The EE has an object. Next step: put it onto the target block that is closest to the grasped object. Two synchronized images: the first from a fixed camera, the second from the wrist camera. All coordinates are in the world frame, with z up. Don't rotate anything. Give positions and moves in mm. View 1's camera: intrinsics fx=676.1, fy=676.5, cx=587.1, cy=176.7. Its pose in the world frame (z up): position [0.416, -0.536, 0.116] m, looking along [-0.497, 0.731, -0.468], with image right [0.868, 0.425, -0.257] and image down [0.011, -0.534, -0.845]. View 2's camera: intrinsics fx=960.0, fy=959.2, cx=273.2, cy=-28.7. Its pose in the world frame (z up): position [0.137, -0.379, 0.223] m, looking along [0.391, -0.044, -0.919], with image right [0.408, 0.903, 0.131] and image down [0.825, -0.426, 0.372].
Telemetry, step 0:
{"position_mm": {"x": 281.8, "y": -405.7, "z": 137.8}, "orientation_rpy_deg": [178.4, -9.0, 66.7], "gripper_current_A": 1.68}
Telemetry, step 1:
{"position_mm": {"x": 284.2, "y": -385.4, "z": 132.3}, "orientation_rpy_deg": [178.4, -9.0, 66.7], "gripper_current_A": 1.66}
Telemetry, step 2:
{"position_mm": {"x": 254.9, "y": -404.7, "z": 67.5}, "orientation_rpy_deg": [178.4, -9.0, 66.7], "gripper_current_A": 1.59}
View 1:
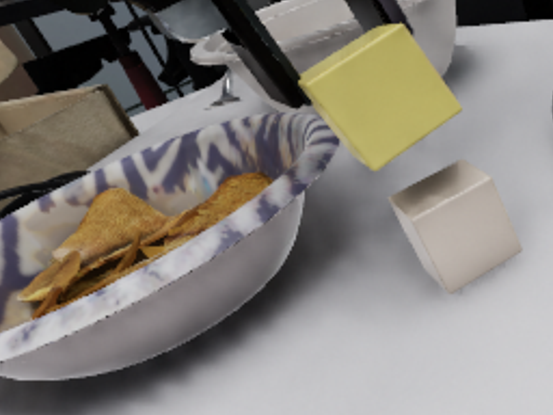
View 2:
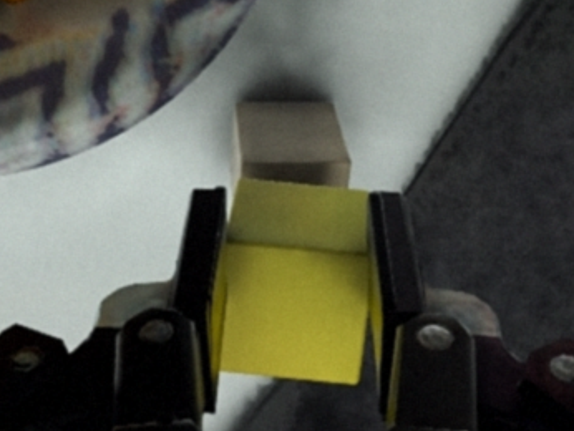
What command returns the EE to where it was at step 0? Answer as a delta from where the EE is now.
{"x": 26.9, "y": -1.0, "z": 70.3}
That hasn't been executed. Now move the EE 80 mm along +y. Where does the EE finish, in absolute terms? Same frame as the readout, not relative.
{"x": 254.9, "y": -324.7, "z": 67.5}
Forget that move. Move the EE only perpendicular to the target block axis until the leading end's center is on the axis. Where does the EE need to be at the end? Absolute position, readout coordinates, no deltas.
{"x": 257.3, "y": -403.7, "z": 67.5}
